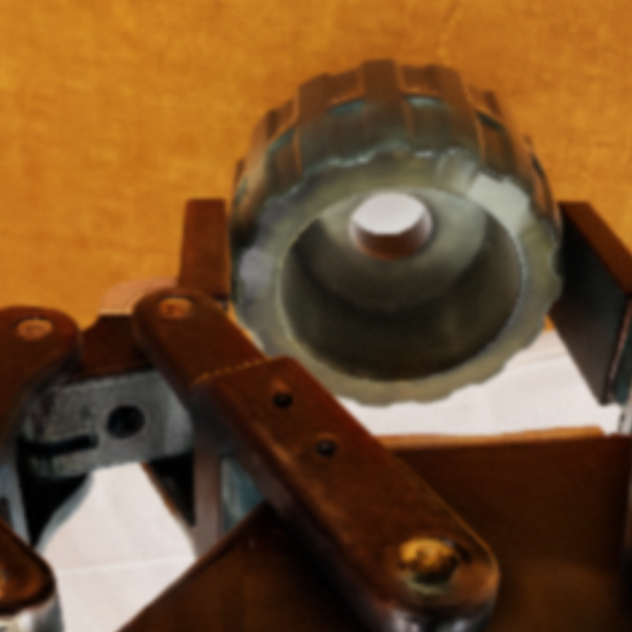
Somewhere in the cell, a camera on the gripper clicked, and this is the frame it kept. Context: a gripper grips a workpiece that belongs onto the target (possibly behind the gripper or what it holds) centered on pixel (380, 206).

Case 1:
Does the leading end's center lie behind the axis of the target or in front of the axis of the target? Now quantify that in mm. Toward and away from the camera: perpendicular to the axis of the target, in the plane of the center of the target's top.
in front, 10.7 mm
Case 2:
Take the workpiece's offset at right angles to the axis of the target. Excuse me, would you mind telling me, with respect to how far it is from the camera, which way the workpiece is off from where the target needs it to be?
Too near the camera
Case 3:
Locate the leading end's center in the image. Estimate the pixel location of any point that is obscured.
(387, 199)
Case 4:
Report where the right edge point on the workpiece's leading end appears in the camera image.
(539, 176)
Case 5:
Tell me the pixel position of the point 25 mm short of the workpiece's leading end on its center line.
(397, 276)
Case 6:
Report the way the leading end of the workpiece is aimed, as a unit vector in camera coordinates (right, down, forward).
[0.04, -0.48, 0.87]
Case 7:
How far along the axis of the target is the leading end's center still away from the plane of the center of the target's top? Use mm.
14.6 mm
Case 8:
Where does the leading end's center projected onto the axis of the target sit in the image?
(385, 245)
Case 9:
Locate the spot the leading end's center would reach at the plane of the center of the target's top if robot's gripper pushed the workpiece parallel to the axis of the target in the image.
(381, 162)
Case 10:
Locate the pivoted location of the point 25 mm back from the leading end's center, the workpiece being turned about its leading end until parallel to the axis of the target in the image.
(398, 276)
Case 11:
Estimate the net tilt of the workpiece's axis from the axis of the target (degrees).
1°
